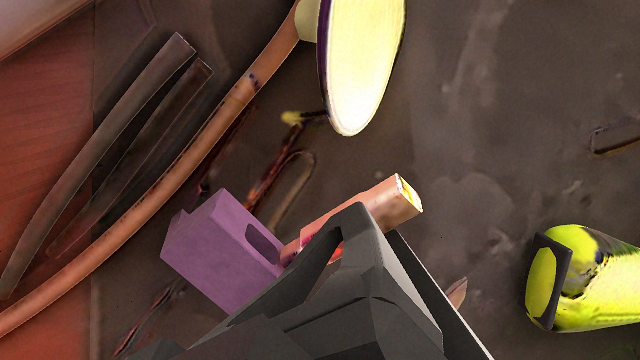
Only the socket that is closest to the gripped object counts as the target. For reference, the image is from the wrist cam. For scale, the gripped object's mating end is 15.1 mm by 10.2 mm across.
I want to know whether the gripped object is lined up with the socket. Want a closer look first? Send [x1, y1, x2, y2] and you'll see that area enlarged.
[190, 120, 430, 360]
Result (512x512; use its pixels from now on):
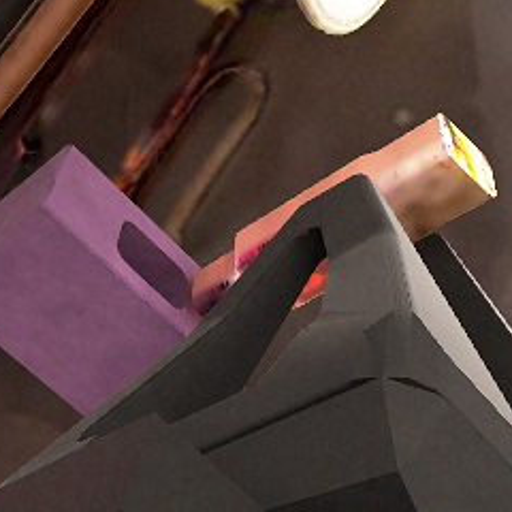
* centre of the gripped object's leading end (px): (213, 301)
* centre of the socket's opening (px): (153, 264)
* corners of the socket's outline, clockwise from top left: (124, 215), (189, 276), (183, 316), (114, 252)
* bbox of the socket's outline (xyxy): [114, 215, 189, 316]
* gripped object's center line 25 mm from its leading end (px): (310, 243)
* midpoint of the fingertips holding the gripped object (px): (372, 223)
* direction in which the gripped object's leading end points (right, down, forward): [-0.74, 0.50, 0.45]
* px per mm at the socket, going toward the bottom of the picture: 5.3
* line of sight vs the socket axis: 64 deg
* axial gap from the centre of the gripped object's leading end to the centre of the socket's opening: 2.7 mm
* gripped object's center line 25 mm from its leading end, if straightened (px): (313, 228)
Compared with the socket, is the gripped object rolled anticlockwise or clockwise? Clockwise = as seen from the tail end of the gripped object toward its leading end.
anticlockwise
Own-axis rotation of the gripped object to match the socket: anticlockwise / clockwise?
clockwise
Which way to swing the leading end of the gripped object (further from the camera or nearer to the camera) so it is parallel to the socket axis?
nearer
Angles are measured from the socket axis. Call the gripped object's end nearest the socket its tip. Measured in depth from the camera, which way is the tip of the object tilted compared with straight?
Away from the camera
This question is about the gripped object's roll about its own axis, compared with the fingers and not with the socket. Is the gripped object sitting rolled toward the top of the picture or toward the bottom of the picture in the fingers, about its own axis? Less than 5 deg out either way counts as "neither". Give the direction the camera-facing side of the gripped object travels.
down
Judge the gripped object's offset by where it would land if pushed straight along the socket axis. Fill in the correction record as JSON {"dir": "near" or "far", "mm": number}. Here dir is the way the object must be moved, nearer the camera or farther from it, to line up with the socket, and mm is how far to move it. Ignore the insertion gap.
{"dir": "near", "mm": 5.9}
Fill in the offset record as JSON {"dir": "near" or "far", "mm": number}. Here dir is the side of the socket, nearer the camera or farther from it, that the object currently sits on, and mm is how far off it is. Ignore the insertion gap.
{"dir": "far", "mm": 5.9}
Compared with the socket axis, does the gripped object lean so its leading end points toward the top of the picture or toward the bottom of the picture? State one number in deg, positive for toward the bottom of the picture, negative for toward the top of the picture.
-4
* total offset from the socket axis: 13.7 mm
